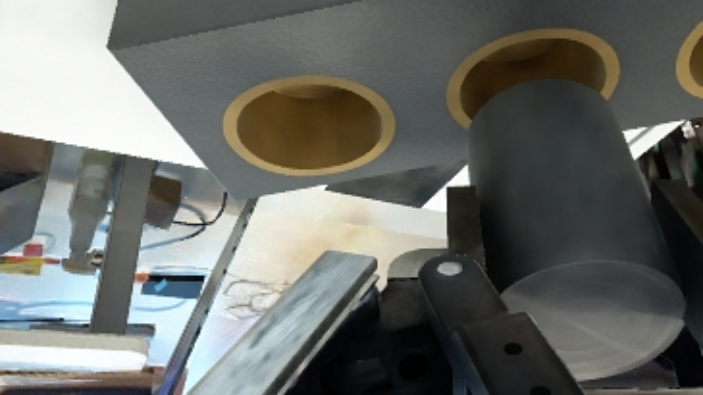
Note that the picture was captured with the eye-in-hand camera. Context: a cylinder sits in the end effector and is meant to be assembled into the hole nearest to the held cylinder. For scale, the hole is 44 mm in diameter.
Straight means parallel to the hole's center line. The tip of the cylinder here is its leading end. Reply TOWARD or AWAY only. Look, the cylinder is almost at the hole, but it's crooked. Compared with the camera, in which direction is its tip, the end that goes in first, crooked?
AWAY
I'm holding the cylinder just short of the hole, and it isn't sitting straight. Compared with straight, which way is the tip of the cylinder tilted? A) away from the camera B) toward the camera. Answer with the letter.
A
